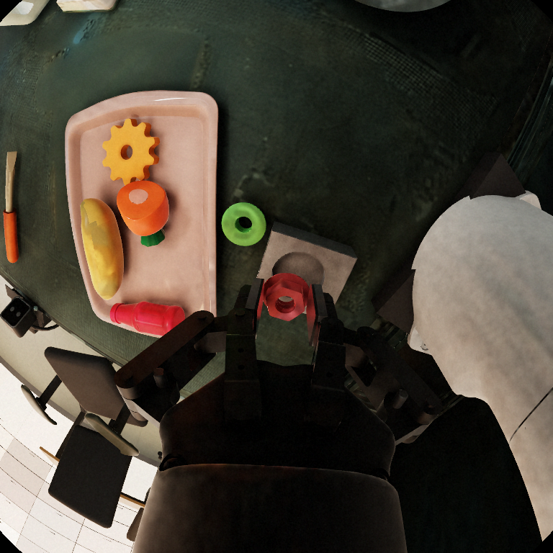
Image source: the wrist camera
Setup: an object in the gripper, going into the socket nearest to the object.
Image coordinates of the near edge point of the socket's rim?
(299, 251)

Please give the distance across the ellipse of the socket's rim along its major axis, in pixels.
53

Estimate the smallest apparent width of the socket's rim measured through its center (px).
47

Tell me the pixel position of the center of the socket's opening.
(298, 276)

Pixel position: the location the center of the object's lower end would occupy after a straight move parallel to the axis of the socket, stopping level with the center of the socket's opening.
(286, 281)

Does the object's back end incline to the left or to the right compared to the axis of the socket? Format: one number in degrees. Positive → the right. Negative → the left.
0.9

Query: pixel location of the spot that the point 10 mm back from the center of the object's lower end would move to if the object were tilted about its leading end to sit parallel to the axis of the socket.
(285, 302)

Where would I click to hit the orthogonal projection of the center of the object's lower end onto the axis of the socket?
(298, 288)

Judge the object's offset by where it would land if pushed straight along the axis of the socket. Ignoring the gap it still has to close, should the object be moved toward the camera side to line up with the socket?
Yes

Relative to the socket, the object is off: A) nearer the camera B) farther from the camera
B

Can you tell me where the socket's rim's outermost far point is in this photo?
(297, 299)

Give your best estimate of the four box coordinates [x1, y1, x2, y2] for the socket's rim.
[271, 251, 324, 299]

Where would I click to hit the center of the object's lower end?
(285, 294)

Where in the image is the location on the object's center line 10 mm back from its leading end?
(285, 302)

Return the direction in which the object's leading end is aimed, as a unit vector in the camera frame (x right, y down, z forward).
[0.05, -0.45, 0.89]
